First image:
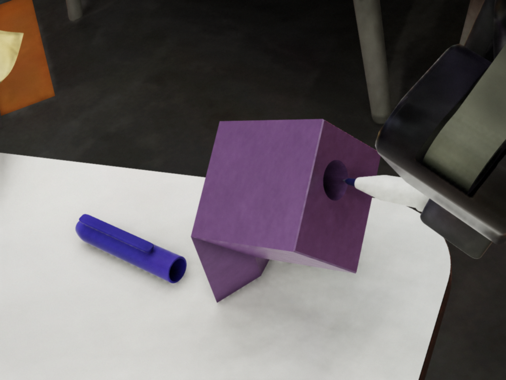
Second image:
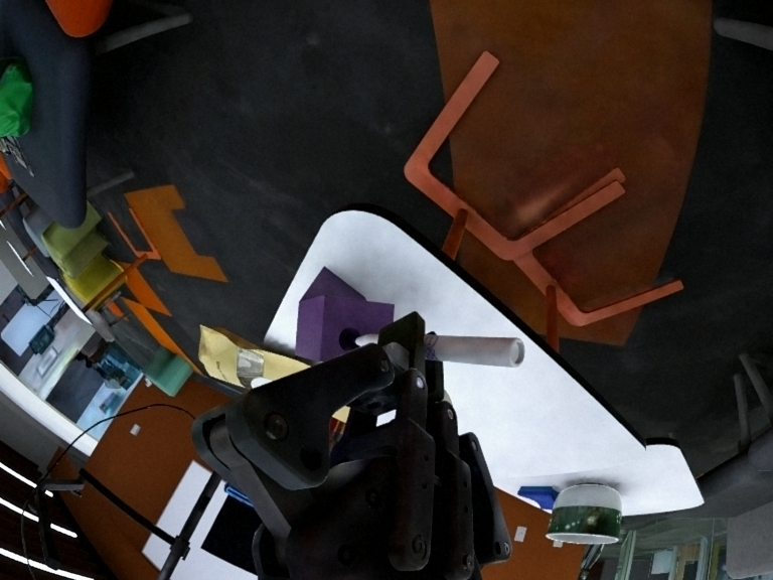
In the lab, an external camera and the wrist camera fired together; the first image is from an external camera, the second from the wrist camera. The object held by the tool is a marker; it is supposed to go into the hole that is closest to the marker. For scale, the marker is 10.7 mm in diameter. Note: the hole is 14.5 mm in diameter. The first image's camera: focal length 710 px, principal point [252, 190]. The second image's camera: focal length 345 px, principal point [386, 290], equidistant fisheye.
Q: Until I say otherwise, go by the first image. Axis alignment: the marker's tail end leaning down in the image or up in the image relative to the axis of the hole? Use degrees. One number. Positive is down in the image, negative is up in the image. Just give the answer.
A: +6

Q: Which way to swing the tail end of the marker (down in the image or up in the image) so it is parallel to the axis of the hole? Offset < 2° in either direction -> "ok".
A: up

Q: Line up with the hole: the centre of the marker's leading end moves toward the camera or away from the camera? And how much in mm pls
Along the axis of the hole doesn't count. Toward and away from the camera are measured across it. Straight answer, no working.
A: 0 mm

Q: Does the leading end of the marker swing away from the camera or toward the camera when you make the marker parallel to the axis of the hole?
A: toward

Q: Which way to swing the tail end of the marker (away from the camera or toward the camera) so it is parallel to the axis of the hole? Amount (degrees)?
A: away, 2°
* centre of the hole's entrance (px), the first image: [335, 180]
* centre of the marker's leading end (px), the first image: [342, 180]
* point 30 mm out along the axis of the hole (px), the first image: [408, 184]
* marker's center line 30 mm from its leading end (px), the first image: [413, 193]
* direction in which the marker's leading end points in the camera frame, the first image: [-0.68, -0.15, 0.72]
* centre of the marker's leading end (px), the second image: [352, 340]
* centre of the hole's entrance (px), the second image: [350, 339]
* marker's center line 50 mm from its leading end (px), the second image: [408, 345]
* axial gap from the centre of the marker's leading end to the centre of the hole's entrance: 3 mm
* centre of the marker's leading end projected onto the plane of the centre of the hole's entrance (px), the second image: [350, 340]
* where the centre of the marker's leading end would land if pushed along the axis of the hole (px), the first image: [335, 179]
